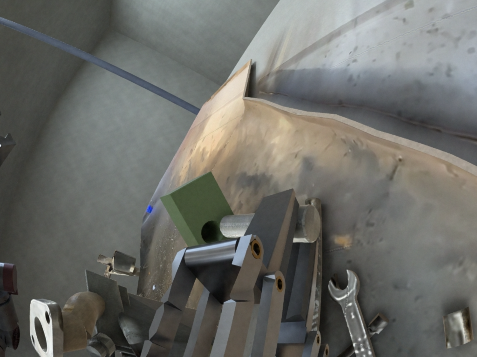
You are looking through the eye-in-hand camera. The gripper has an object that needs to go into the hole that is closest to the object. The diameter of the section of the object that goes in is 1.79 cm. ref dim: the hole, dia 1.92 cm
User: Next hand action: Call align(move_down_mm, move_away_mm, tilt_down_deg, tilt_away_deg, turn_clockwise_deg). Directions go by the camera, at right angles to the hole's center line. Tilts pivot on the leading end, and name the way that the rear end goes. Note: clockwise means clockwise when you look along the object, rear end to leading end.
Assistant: align(6.6, -10.8, 5, -16, 0)
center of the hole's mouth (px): (212, 232)
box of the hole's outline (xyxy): [201, 220, 223, 244]
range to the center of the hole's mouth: 19.1 cm
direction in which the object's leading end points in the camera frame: [-0.71, 0.15, 0.69]
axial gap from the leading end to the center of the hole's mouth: 4 mm
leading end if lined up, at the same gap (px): (214, 232)
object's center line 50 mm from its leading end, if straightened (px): (263, 229)
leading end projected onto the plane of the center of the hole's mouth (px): (225, 226)
